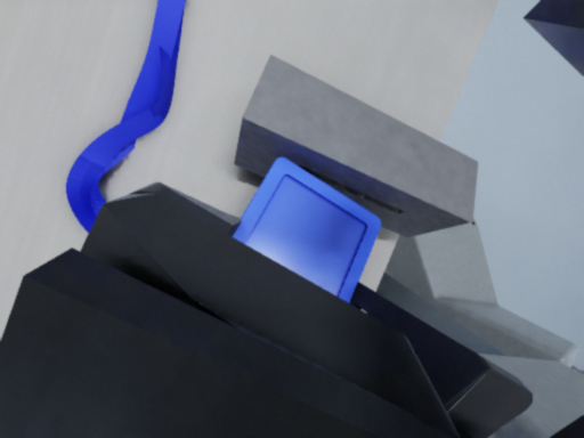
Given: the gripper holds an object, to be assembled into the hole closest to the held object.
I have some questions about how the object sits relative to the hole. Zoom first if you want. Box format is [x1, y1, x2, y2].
[180, 50, 460, 330]
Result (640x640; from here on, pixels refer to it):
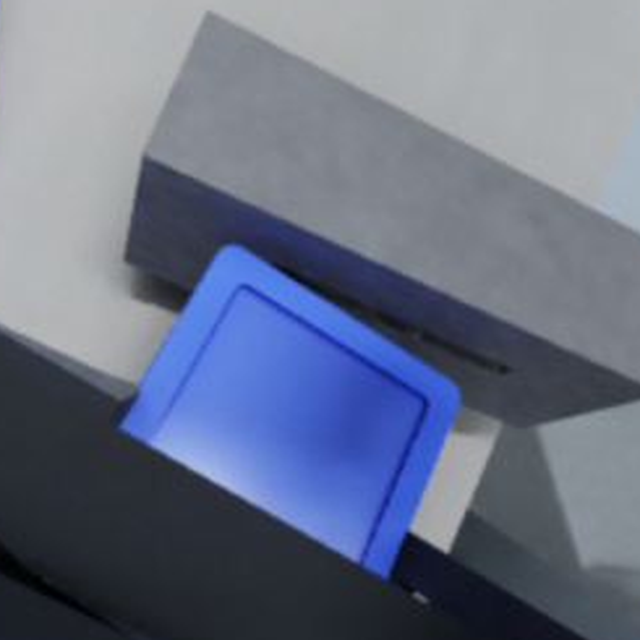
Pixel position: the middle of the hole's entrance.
(392, 322)
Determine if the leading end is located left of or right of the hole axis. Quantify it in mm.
left, 10.9 mm
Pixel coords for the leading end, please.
(347, 318)
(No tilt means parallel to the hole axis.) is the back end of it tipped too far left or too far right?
left
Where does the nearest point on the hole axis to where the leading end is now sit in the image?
(386, 347)
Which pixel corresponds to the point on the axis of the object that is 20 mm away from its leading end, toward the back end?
(312, 388)
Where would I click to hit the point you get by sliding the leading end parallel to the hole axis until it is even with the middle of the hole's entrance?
(355, 292)
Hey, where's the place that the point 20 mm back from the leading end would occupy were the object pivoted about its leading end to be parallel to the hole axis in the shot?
(326, 393)
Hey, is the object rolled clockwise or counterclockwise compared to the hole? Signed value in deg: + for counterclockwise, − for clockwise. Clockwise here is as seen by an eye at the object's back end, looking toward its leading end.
-1
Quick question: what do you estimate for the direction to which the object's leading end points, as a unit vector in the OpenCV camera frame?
[0.44, -0.84, 0.30]
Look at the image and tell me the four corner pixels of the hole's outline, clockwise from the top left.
(272, 262), (513, 369), (499, 374), (265, 272)
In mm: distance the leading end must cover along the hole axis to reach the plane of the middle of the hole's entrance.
7.4 mm
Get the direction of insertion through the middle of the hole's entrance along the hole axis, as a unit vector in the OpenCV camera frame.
[0.30, -0.90, 0.31]
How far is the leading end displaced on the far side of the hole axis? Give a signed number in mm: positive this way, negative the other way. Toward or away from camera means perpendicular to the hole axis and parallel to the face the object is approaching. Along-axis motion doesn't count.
-10.6
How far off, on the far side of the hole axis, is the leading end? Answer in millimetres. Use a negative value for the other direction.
-10.6
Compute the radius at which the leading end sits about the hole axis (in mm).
15.2 mm
